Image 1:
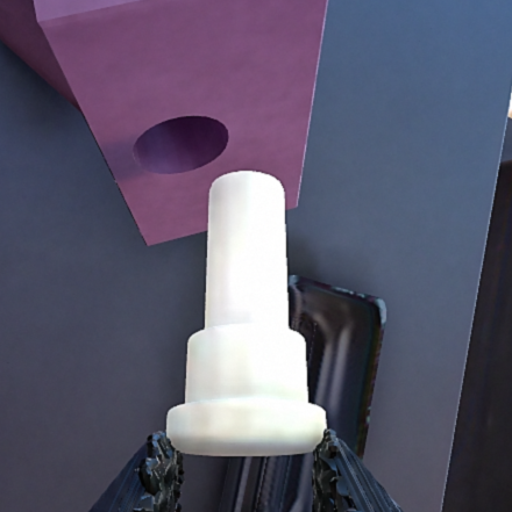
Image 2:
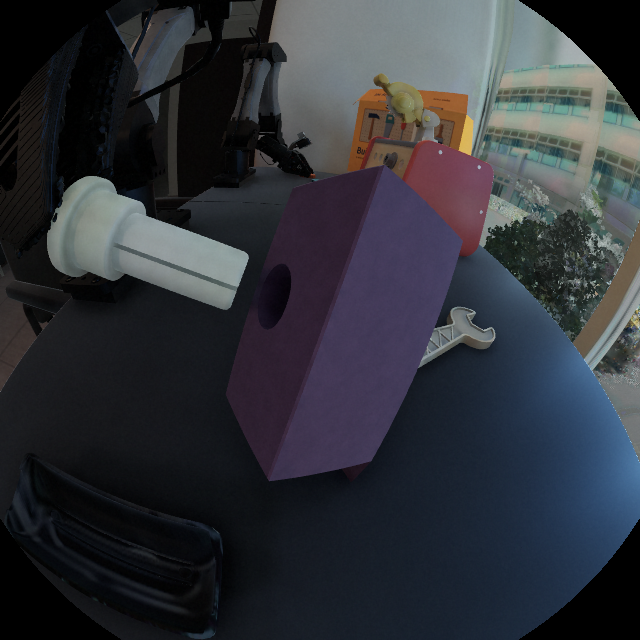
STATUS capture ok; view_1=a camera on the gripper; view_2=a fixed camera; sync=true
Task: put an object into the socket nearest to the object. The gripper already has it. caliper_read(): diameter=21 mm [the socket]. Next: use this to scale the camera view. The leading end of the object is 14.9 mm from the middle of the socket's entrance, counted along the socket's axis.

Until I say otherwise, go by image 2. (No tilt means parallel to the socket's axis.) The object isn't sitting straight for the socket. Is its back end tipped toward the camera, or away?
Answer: Away
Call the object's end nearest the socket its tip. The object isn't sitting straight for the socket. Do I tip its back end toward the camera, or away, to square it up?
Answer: Toward
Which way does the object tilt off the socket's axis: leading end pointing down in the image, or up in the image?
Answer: down
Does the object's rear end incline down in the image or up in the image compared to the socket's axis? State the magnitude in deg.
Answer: up, 5°
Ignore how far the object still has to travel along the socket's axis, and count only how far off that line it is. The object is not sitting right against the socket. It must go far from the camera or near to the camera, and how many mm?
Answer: Far from the camera, by 11 mm.
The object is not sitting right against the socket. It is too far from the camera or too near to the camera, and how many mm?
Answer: Too near to the camera, by 11 mm.
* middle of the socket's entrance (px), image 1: (181, 146)
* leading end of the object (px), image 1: (246, 188)
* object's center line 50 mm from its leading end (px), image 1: (246, 446)
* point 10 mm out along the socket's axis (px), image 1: (192, 186)
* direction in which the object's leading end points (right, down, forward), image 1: [-0.01, -0.90, 0.43]
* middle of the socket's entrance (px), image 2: (272, 296)
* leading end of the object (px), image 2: (239, 282)
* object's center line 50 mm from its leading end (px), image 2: (77, 223)
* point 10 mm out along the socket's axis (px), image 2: (243, 287)
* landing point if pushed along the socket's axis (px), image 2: (289, 296)
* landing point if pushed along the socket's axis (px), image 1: (227, 129)
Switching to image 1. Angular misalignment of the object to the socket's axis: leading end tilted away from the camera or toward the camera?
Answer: away
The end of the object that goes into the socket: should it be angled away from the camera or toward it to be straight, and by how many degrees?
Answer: Toward the camera, 4°
